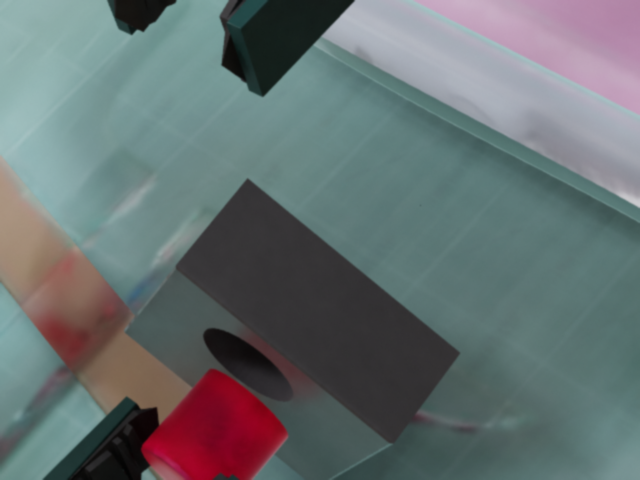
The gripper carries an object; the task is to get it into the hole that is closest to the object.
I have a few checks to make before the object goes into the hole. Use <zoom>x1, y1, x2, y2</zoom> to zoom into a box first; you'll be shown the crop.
<zoom>170, 210, 440, 480</zoom>
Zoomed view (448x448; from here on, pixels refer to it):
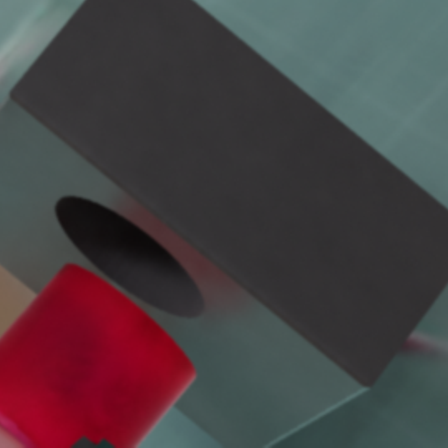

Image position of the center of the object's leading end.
[130, 321]

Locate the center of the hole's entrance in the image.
[128, 257]

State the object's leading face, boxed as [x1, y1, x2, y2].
[64, 262, 196, 379]

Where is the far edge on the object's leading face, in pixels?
[120, 334]

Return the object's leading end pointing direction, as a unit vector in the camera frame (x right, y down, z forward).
[0.64, -0.72, 0.27]

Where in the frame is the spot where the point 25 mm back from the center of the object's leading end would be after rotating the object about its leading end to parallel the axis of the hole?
[38, 438]

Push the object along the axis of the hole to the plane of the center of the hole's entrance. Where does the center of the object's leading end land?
[159, 283]

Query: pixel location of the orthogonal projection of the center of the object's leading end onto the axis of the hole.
[99, 294]

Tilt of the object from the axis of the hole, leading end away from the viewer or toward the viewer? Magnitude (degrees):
toward, 6.3°

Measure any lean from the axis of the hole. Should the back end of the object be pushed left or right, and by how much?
Right, 3.2°

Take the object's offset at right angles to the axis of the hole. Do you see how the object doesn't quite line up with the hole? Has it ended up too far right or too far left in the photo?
It's ended up too far right.

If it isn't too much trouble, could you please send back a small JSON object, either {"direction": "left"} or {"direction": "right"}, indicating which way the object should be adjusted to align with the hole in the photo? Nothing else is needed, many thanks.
{"direction": "left"}

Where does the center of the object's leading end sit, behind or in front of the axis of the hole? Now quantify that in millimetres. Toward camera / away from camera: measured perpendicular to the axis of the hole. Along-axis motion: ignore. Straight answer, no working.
behind, 1 mm
